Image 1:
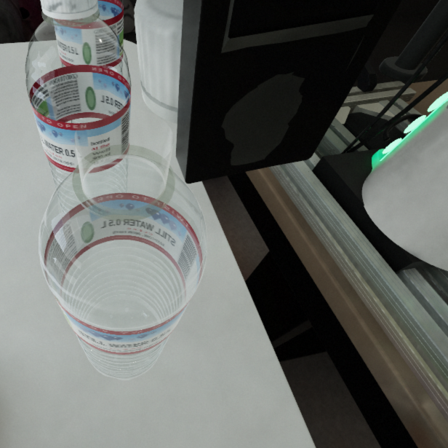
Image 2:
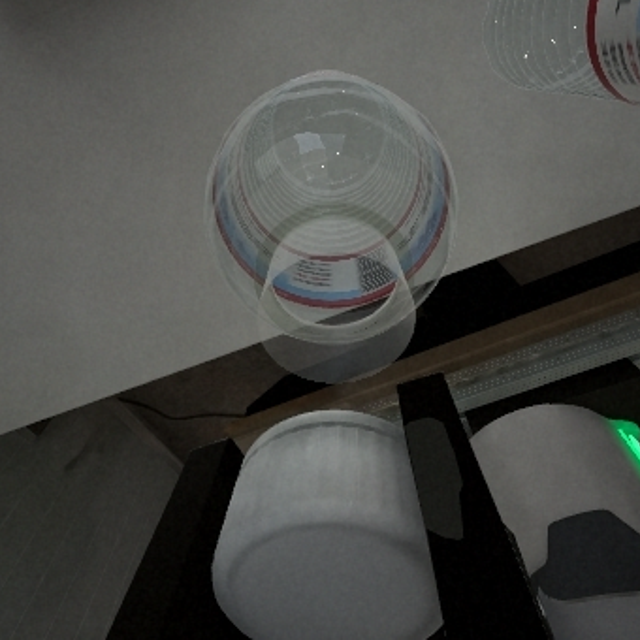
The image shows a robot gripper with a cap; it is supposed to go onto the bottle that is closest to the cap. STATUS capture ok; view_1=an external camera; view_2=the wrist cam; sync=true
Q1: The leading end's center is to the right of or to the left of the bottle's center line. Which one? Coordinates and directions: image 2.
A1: Left
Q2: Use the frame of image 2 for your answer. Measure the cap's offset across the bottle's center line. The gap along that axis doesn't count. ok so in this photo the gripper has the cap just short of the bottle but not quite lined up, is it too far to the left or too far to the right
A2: too far to the left
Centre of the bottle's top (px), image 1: (123, 177)
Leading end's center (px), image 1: (215, 79)
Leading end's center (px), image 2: (337, 489)
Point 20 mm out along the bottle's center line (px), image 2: (338, 352)
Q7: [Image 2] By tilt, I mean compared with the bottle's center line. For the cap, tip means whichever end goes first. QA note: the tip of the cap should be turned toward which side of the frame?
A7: Left
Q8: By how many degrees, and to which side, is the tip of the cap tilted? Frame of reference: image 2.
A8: 3° to the right
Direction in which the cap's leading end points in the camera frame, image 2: [0.02, -0.38, 0.93]
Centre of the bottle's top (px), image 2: (334, 283)
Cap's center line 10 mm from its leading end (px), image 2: (335, 558)
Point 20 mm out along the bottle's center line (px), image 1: (124, 111)
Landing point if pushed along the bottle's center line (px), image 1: (186, 188)
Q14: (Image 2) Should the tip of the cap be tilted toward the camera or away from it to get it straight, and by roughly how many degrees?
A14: Toward the camera, 10°
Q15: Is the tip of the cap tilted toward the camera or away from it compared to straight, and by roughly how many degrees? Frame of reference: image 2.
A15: Away from the camera, 10°
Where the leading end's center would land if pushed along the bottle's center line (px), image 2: (333, 357)
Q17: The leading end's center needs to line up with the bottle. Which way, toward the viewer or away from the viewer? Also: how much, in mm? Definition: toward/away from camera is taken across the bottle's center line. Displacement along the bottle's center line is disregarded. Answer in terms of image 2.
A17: 17.8 mm toward
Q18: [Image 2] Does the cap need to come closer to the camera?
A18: Yes.
